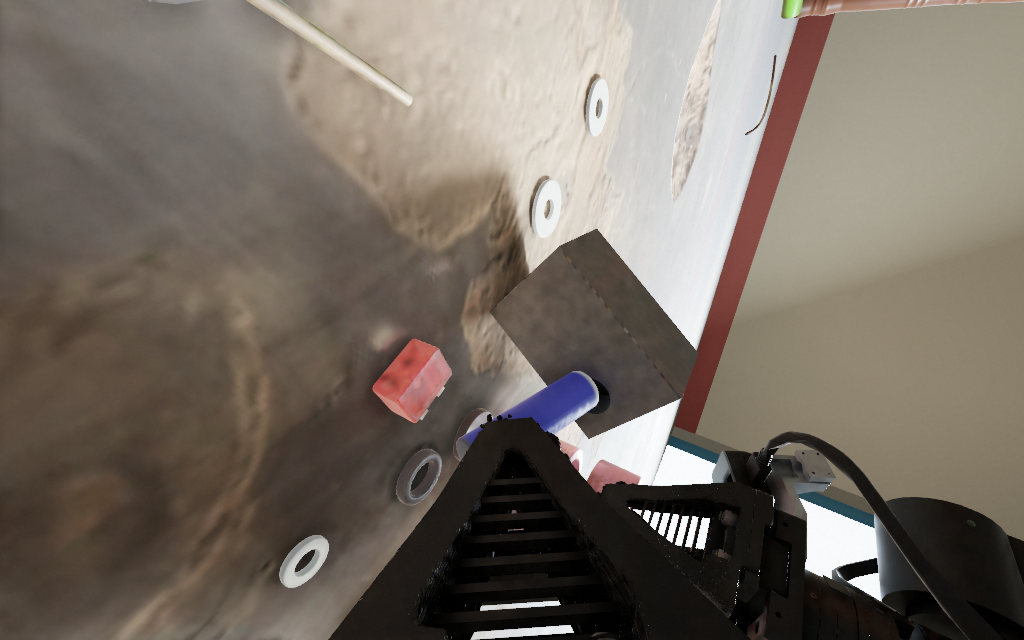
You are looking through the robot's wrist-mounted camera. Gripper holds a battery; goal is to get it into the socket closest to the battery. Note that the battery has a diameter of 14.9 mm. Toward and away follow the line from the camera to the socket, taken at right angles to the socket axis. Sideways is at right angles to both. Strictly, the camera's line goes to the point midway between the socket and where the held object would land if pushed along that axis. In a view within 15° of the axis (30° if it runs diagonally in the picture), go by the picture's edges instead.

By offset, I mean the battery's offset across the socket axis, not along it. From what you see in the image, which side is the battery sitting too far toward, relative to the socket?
The left
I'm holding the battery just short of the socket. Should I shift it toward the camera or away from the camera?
I should shift it away from the camera.
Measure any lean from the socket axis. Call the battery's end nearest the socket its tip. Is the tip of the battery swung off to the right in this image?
Yes.
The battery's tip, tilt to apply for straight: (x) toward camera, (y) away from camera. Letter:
y
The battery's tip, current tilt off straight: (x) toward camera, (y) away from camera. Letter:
x
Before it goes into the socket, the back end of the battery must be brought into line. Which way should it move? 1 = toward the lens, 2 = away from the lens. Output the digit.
1
